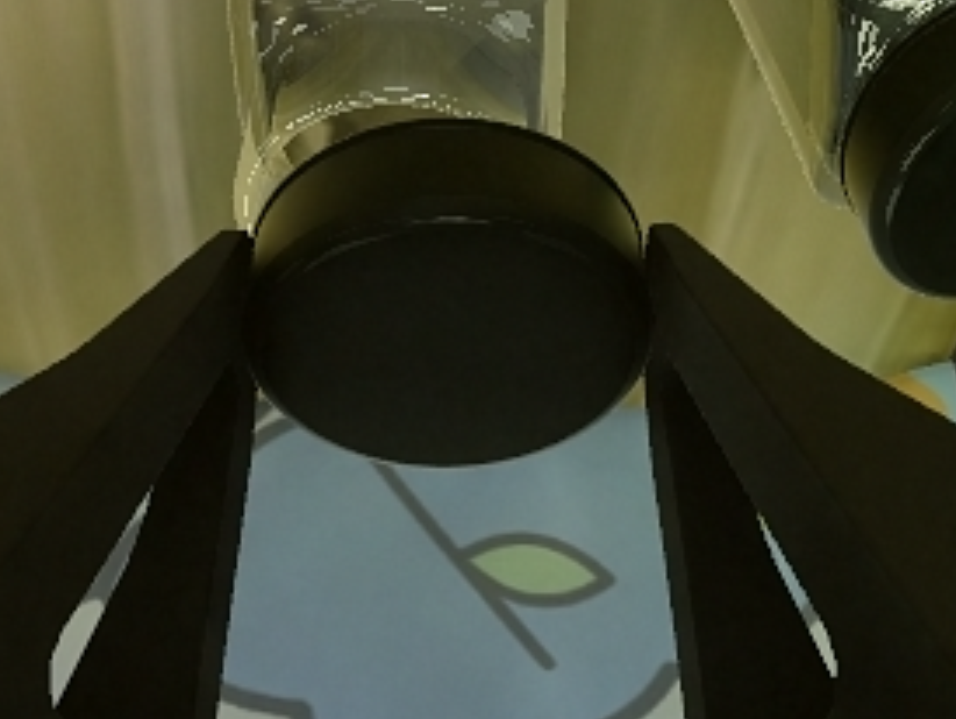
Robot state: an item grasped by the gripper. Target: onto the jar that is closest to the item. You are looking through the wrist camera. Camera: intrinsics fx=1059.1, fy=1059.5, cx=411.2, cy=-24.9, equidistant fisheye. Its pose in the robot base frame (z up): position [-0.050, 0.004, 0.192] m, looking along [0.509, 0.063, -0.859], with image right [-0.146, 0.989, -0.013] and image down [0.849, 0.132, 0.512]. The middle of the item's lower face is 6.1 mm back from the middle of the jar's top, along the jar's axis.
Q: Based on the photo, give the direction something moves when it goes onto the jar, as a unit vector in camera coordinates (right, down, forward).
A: [0.01, -0.51, 0.86]
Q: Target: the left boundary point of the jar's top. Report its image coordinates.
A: (231, 214)
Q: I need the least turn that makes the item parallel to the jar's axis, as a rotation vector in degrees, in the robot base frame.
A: [0, 1, 0]
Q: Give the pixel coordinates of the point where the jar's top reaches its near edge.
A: (394, 85)
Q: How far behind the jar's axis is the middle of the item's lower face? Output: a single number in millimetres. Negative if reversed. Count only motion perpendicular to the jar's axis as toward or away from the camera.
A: +2.0
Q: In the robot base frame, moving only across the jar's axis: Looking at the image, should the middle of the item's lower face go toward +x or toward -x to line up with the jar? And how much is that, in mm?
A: 1.2 mm -x
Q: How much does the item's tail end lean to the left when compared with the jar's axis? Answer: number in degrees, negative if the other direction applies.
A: -0.1
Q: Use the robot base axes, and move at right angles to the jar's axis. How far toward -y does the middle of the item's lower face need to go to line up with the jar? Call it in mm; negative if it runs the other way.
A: +6.0
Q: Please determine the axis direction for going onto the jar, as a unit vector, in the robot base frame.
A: [0.00, 0.00, -1.00]
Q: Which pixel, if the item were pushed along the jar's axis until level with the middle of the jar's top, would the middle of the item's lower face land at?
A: (446, 231)
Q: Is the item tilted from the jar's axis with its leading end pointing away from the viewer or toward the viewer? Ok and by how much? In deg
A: 1.0° away
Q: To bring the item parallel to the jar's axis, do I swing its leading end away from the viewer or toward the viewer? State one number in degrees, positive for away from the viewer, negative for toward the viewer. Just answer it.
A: -1.0
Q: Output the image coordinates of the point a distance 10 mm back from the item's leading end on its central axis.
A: (448, 337)
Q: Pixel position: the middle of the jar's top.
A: (396, 218)
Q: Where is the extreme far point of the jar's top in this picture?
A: (397, 325)
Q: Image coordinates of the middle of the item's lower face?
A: (446, 269)
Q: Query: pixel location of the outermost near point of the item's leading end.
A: (451, 114)
